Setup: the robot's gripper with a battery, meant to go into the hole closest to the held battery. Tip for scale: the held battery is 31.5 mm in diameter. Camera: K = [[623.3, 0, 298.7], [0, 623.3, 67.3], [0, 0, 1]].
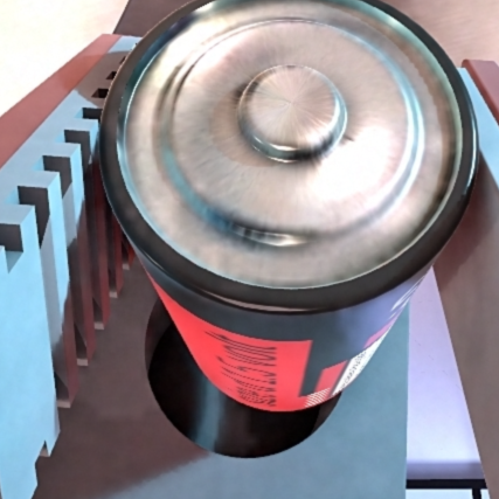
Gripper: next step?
Swing the battery's tail end 5° right and 8° away from the camera, pivoting on its leading end. Shift the battery 3 mm left and 6 mm toward the camera. Then guide it straight in.
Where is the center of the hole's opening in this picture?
[250, 338]
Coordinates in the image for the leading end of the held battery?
[282, 299]
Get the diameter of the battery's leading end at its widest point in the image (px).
207
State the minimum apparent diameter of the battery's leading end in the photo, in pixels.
199
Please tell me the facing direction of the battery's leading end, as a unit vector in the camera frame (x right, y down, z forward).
[-0.03, 0.57, 0.82]
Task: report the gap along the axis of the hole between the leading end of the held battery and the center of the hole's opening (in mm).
4
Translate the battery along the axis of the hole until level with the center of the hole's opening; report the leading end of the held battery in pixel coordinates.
[278, 309]
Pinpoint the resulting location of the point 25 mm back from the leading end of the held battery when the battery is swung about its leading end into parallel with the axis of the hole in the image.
[311, 226]
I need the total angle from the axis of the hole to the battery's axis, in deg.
10
